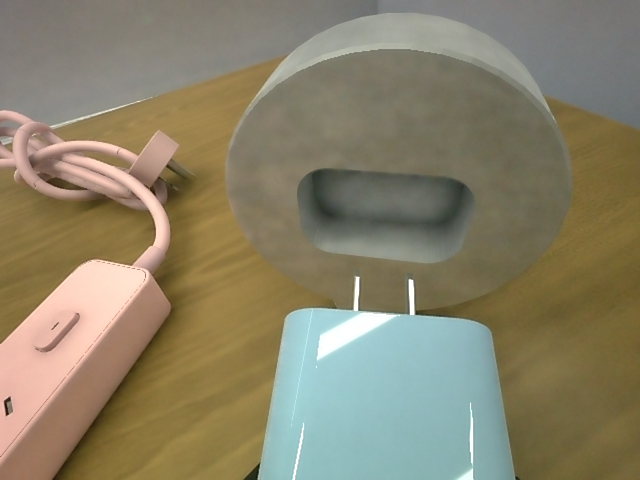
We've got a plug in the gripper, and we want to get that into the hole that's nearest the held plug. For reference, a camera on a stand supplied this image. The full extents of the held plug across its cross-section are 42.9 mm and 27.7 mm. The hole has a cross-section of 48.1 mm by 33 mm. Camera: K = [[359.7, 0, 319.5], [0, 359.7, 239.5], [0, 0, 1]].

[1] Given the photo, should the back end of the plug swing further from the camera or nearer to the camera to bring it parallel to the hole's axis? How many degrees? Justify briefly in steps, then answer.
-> If it were straight, the plug would be seen about 51° from end-on
It's seen about 61° from end-on
Its back end leans 61 - 51 = 10° further from the camera, so its leading end points nearer to the camera
So: Nearer, 10°
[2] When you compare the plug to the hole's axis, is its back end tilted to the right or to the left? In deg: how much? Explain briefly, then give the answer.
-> Leading end at (382, 274)
30 mm back along its center line: (381, 403)
If it were straight, that would be at (370, 394)
The difference has a component of 12.6 px to the right
At about 5.16 px/mm, that's 12.6 / 5.16 = 2.4 mm
Its back end leans asin(2.4 / 30) = 5° that way, so its leading end points to the left
So: Right, 5°
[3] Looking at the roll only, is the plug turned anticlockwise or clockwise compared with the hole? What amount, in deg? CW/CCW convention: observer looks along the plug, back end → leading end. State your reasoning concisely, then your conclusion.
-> Across its leading end, its midline runs from (354, 272) to (411, 276)
Matched to the hole, that would run from (354, 272) to (412, 275)
So it's rolled about 1° clockwise
So: Clockwise, 1°
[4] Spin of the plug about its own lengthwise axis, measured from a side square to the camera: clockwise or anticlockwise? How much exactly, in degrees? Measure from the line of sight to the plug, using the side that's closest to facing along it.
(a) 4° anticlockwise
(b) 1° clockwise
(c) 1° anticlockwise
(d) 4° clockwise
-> d
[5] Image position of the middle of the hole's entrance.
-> (380, 219)
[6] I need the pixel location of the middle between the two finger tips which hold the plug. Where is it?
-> (382, 455)
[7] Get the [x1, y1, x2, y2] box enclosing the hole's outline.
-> [297, 168, 475, 262]
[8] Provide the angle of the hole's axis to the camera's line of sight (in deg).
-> 43°
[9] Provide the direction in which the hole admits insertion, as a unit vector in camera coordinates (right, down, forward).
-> [0.20, -0.71, 0.68]
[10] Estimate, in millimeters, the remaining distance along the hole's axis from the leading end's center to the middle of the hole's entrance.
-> 19.6 mm
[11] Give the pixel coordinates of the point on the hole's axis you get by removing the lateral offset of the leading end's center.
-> (373, 272)
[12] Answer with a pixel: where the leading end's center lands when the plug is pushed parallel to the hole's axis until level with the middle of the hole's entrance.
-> (388, 221)
